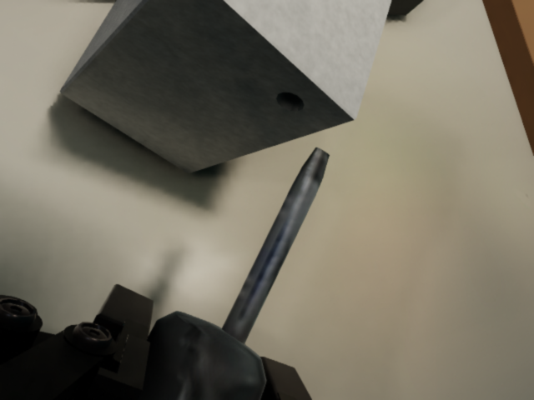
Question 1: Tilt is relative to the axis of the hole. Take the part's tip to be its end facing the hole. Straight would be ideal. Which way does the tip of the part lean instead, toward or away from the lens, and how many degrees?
Toward the lens, 12°
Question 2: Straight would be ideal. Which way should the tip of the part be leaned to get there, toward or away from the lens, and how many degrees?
Away from the lens, 12°
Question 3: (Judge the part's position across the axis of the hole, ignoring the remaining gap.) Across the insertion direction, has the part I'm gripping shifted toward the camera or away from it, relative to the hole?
It has shifted toward the camera.
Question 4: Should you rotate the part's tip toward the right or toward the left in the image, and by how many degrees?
Toward the left, 7°
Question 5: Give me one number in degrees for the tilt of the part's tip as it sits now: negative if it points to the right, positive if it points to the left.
-7°
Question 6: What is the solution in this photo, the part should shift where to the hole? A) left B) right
A
